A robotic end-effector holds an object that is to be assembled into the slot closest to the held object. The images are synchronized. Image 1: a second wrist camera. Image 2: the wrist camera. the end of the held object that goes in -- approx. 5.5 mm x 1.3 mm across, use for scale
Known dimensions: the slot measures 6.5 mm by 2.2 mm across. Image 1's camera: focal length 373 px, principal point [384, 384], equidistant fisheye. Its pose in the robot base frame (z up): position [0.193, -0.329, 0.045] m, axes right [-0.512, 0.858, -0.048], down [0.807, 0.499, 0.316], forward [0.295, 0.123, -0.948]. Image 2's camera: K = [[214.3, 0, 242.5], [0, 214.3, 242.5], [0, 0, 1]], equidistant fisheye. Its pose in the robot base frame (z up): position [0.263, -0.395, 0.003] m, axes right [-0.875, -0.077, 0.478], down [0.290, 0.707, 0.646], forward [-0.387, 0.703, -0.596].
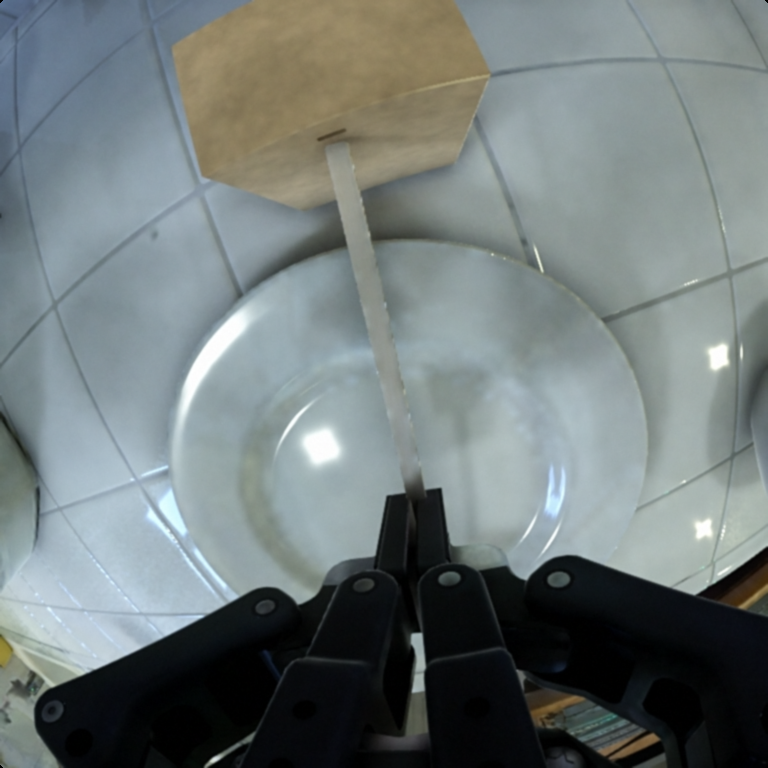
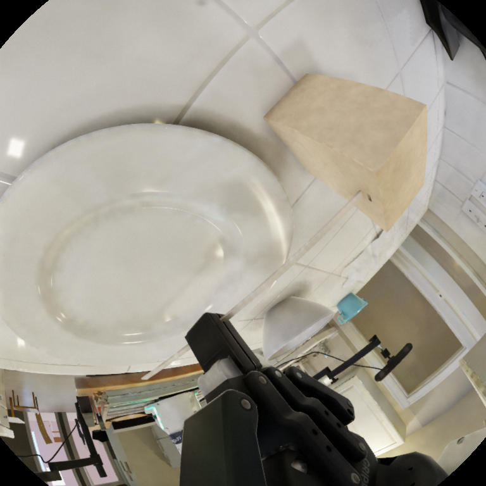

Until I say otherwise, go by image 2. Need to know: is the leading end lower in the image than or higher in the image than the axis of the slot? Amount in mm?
Higher, 4.0 mm

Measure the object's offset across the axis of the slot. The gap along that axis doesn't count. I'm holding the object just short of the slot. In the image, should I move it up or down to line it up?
down

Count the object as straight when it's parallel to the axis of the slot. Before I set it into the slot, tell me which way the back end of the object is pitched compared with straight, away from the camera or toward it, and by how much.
Toward the camera by 5°

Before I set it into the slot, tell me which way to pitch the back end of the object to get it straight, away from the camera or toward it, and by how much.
Away from the camera by 5°

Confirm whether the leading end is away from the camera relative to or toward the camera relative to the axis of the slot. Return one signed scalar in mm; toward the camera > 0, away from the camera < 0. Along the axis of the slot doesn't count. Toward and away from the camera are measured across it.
-1.6

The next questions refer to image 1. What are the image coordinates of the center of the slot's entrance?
[331, 134]

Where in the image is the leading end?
[336, 143]

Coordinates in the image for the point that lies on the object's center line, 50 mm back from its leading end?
[384, 356]

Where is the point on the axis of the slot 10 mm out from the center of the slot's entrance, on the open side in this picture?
[345, 175]

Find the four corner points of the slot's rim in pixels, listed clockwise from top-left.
[315, 138], [345, 127], [347, 131], [318, 141]

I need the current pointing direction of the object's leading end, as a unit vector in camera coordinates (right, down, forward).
[-0.21, -0.92, -0.32]

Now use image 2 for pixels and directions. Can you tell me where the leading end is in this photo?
[361, 193]

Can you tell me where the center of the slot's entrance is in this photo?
[369, 197]

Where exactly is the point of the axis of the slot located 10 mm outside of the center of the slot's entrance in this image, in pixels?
[355, 213]

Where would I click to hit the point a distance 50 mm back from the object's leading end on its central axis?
[283, 268]

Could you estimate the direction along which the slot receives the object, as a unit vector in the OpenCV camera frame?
[0.64, -0.72, -0.27]

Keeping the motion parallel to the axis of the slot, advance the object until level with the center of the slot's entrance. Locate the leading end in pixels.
[362, 192]

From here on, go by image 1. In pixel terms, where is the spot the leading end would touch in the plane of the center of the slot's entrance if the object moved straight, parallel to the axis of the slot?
[335, 141]

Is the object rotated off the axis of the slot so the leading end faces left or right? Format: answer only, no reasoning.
Right

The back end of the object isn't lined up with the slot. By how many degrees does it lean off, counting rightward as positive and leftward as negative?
-5°
